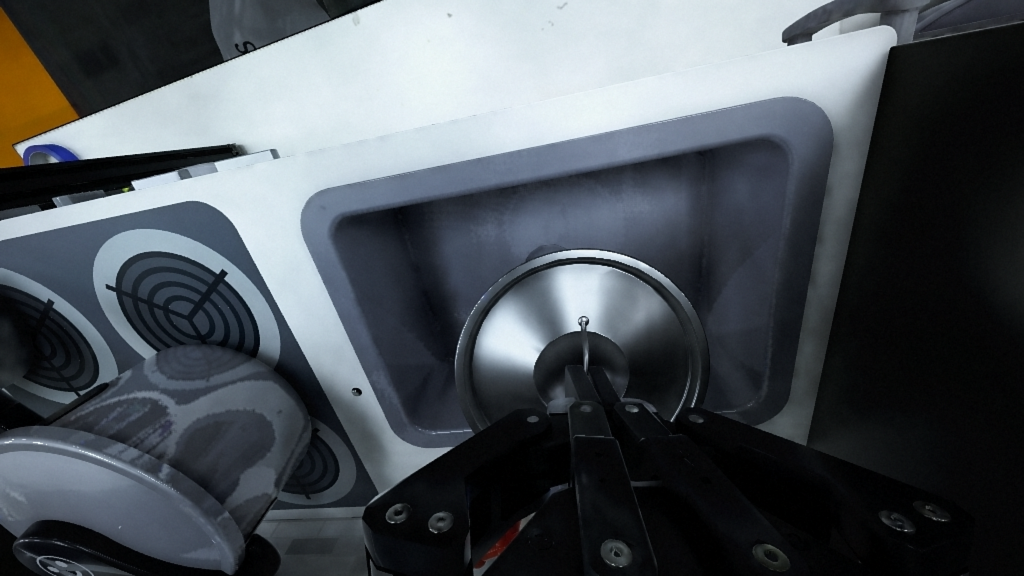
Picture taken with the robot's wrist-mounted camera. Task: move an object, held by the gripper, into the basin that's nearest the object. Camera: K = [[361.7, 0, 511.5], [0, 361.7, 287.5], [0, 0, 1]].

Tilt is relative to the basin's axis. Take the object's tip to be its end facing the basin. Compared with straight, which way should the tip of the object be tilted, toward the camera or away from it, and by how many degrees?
Toward the camera, 15.0°
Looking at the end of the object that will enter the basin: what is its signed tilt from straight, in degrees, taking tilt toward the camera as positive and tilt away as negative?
-15.0°
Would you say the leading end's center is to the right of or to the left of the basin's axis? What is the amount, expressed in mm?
9 mm right
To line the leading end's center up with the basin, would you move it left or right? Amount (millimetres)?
9 mm left
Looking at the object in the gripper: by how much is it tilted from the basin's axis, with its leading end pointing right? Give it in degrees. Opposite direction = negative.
-5.3
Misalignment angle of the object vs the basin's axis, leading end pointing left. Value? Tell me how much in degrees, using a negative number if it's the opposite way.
5.3
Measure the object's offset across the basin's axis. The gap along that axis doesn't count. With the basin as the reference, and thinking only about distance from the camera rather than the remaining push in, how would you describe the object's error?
Further from the camera than the target
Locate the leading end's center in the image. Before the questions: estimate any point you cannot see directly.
(578,368)
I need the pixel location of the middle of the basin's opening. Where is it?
(556,321)
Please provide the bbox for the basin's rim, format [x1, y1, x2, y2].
[320, 131, 797, 435]
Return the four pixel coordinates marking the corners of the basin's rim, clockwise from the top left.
(320,220), (797,131), (761,410), (412,435)
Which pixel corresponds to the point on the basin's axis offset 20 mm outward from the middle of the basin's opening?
(557,342)
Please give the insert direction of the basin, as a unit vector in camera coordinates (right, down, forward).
[0.09, -0.44, 0.89]
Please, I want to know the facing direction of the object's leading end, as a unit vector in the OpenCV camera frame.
[0.03, -0.18, 0.98]
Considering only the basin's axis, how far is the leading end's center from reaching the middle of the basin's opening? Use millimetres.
32 mm
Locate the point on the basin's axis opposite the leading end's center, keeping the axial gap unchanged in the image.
(557,356)
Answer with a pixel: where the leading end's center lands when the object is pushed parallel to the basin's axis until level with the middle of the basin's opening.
(574,332)
